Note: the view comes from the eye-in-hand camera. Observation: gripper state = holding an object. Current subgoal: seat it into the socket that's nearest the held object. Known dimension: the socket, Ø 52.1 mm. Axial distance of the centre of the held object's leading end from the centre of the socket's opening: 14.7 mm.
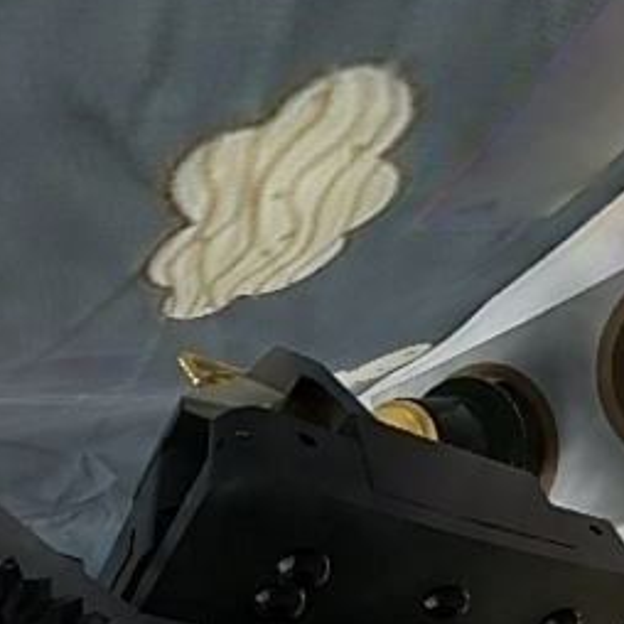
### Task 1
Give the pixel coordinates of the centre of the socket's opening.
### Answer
[479, 452]
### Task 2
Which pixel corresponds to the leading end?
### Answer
[462, 449]
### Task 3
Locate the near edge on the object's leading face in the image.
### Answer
[527, 451]
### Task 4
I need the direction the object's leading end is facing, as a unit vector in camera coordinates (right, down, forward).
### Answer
[0.68, 0.27, 0.68]
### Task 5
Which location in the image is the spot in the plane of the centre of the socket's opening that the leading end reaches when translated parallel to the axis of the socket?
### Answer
[489, 450]
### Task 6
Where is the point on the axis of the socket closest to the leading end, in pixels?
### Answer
[452, 451]
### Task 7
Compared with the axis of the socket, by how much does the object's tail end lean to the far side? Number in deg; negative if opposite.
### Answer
-2
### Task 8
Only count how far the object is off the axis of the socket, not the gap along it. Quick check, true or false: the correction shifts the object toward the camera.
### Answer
False
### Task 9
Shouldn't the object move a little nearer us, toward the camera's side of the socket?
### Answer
No
